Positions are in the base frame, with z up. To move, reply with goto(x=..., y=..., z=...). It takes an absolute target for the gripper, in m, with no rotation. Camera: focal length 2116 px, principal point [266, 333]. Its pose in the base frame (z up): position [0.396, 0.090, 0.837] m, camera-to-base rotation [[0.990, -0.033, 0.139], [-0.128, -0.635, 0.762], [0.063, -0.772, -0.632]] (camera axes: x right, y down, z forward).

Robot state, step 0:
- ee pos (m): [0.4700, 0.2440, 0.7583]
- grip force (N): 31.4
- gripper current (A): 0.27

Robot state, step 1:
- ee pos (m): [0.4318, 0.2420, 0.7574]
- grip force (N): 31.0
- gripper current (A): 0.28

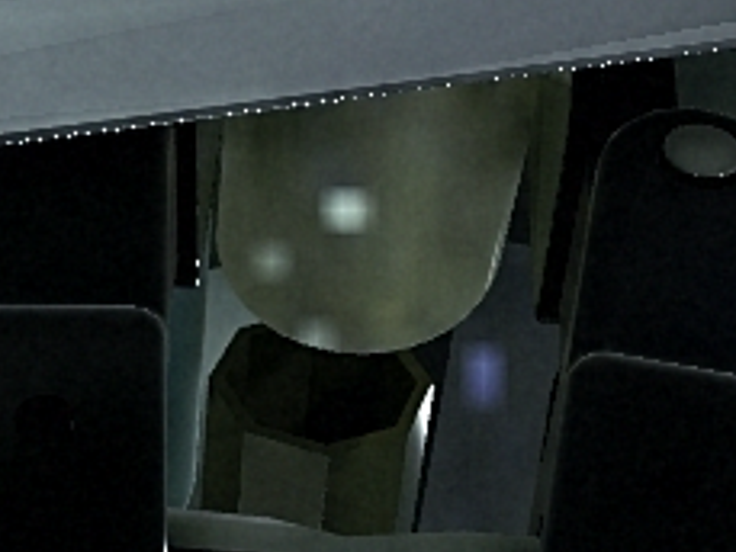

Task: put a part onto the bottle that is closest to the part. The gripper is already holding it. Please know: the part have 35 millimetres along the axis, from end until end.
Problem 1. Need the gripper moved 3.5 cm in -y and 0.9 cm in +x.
goto(x=0.4408, y=0.2070, z=0.7574)

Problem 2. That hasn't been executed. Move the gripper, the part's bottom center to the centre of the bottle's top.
goto(x=0.4299, y=0.2427, z=0.7414)
